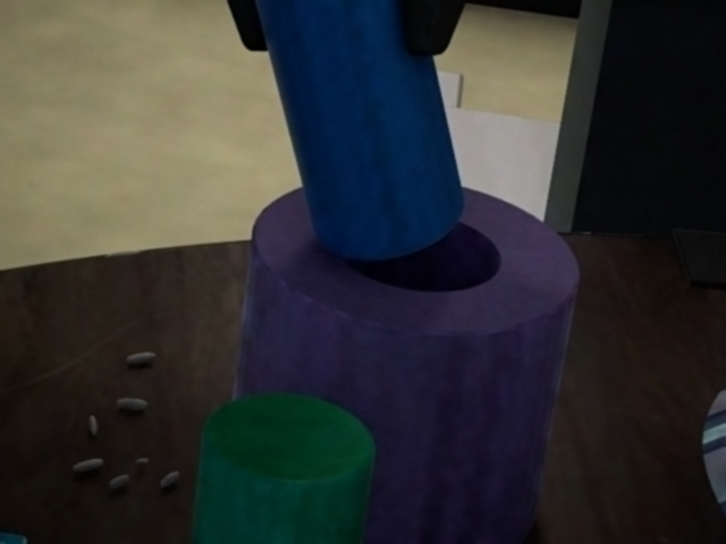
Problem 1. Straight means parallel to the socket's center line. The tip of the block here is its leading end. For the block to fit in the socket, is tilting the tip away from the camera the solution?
No

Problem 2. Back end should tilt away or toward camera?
away

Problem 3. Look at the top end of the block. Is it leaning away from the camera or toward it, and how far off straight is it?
Toward the camera, 7 degrees

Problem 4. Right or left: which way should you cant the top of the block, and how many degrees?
Right, 18 degrees

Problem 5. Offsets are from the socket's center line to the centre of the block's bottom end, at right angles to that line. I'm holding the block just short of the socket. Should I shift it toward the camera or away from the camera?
I should shift it away from the camera.

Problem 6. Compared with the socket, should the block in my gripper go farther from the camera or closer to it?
It should go farther from the camera.

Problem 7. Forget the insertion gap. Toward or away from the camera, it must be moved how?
Away from the camera

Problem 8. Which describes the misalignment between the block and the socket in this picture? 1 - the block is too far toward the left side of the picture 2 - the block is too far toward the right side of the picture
1

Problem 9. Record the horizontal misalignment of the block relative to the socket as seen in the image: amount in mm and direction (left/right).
6 mm left
